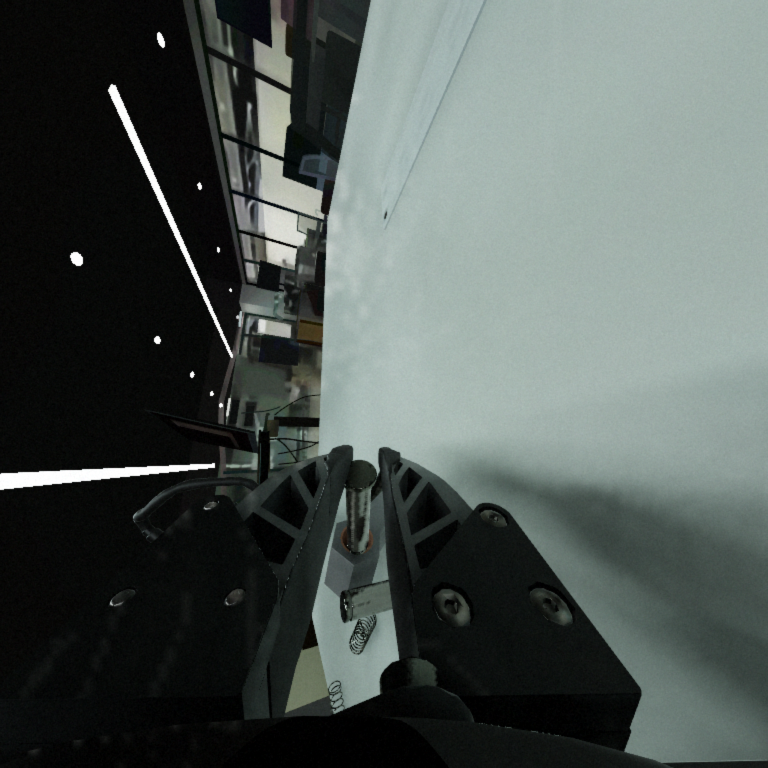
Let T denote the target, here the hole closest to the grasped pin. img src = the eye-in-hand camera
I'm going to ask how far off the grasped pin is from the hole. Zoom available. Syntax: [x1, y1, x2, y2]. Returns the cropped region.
[280, 460, 410, 590]
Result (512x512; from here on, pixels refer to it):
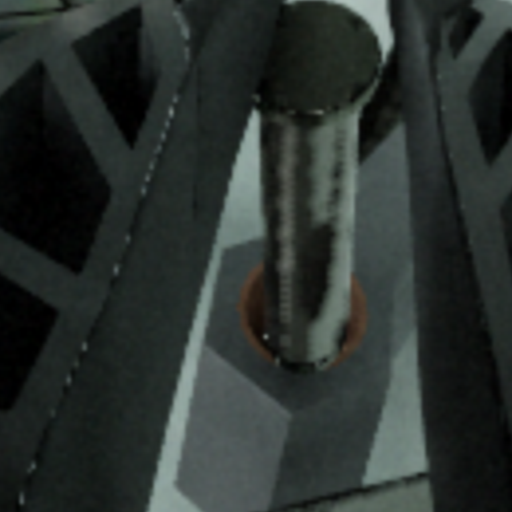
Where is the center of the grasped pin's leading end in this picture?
(306, 331)
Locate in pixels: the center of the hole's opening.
(303, 307)
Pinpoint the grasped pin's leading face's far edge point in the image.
(315, 288)
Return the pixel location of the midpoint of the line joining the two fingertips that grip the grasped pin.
(318, 12)
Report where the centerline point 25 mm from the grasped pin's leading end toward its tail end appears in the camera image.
(307, 227)
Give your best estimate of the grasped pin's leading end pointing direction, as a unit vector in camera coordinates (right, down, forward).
[-0.06, 0.87, 0.49]
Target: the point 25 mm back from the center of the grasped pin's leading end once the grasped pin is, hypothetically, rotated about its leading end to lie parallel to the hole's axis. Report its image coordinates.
(338, 196)
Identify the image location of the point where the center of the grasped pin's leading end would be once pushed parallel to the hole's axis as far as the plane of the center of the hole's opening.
(301, 351)
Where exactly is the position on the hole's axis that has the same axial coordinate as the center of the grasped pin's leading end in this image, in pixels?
(308, 287)
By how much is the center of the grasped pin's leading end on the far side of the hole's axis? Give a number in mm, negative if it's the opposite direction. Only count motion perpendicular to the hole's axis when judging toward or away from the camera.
-6.7
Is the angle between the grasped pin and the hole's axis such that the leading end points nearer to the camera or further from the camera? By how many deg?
12.4° further
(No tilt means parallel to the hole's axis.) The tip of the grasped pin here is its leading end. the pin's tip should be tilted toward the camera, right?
yes
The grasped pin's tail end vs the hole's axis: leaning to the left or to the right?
Left
